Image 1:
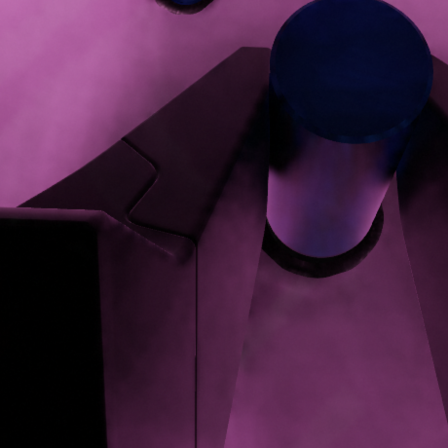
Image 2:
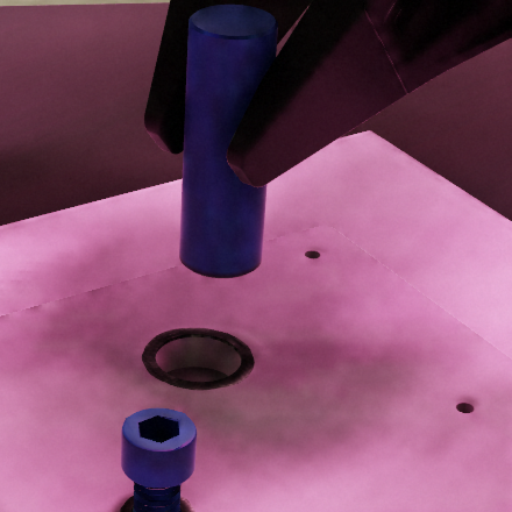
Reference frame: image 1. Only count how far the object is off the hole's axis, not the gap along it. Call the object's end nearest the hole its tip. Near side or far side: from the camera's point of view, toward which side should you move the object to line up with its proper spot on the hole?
Far side

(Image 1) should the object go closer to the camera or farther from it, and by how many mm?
farther from the camera, 5 mm
